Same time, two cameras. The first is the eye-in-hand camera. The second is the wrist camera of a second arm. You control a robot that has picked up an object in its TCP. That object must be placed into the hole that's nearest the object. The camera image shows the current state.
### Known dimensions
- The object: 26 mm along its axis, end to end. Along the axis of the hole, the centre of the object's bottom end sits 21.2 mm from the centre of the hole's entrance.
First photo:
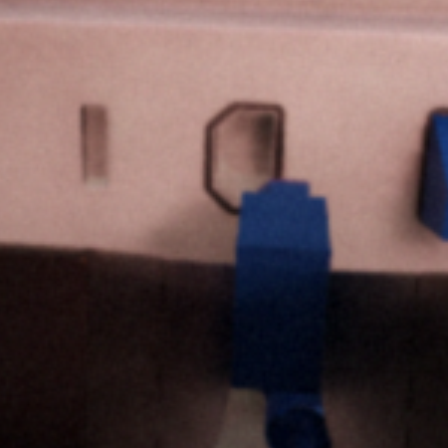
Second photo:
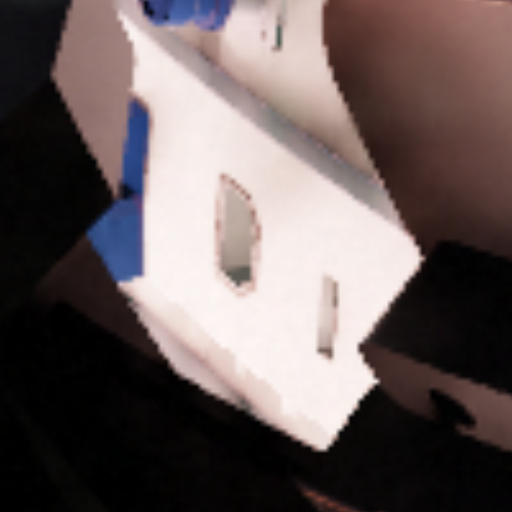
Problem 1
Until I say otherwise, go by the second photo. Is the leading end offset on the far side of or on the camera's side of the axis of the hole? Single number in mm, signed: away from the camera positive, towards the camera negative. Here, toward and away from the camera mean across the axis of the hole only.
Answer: 5.0
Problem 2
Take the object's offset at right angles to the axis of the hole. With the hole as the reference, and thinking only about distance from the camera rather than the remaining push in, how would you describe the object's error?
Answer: Further from the camera than the target
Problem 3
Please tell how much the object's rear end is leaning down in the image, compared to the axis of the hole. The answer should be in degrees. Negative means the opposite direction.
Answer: 4.7
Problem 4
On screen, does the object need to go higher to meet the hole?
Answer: No
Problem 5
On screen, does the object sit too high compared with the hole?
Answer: Yes
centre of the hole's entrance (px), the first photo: x=243, y=160
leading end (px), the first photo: x=280, y=228
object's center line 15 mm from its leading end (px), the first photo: x=279, y=277
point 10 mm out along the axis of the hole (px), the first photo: x=242, y=187
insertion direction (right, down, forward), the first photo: [0.06, -0.33, 0.94]
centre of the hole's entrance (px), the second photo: x=236, y=240
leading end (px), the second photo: x=133, y=232
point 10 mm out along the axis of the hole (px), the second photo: x=198, y=246
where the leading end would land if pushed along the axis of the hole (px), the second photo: x=217, y=221
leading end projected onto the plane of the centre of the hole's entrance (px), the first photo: x=278, y=164
